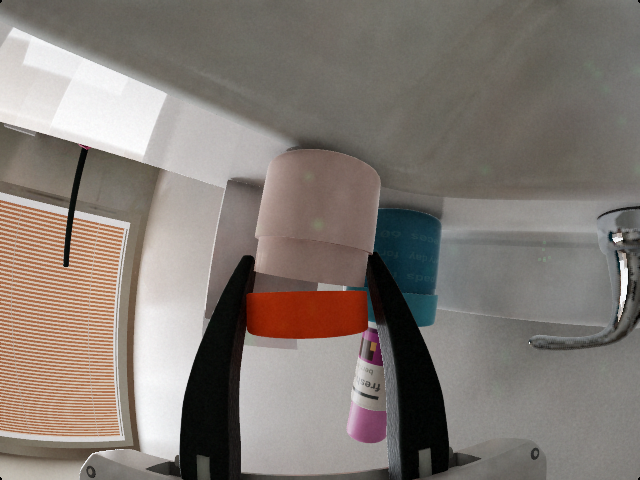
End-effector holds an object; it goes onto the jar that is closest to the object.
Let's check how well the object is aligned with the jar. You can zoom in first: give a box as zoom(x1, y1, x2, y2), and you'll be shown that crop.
zoom(200, 180, 400, 380)
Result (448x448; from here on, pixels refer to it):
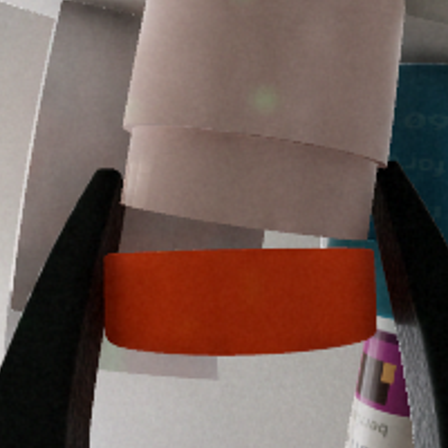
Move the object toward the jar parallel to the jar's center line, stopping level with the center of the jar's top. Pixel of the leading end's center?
(244, 221)
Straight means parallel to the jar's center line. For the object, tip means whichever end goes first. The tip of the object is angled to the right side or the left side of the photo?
It is angled to the left side.
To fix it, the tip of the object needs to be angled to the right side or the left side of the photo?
It needs to be angled to the right side.
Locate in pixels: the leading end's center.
(239, 255)
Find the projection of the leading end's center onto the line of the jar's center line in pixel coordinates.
(238, 255)
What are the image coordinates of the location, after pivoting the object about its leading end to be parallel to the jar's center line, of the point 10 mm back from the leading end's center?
(232, 302)
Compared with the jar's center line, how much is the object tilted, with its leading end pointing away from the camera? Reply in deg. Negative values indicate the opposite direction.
7
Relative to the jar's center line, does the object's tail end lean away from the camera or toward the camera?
toward
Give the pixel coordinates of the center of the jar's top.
(243, 222)
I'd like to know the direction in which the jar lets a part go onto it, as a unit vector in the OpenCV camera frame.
[0.15, -0.98, 0.11]
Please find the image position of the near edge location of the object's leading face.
(236, 248)
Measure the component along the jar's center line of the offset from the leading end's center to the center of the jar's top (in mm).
7 mm
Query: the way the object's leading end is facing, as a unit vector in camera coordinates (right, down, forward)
[-0.03, -0.97, 0.23]
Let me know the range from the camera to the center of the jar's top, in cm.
12.5 cm
